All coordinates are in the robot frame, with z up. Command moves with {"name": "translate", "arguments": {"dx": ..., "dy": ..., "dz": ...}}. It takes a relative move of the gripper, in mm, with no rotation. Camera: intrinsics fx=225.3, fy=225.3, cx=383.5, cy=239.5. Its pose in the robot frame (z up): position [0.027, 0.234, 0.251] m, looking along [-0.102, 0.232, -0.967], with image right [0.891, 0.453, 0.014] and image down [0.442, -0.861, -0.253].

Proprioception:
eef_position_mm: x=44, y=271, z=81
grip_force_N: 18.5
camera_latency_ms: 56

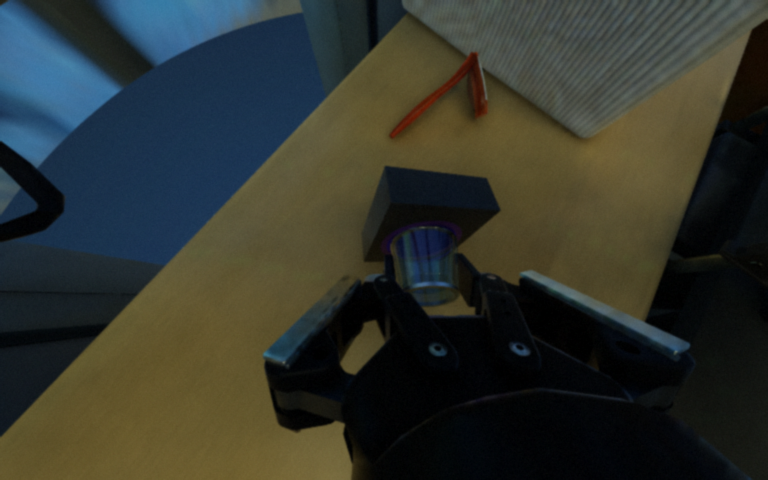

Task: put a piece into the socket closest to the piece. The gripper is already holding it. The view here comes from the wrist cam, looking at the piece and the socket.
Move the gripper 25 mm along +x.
{"name": "translate", "arguments": {"dx": 25, "dy": 0, "dz": 0}}
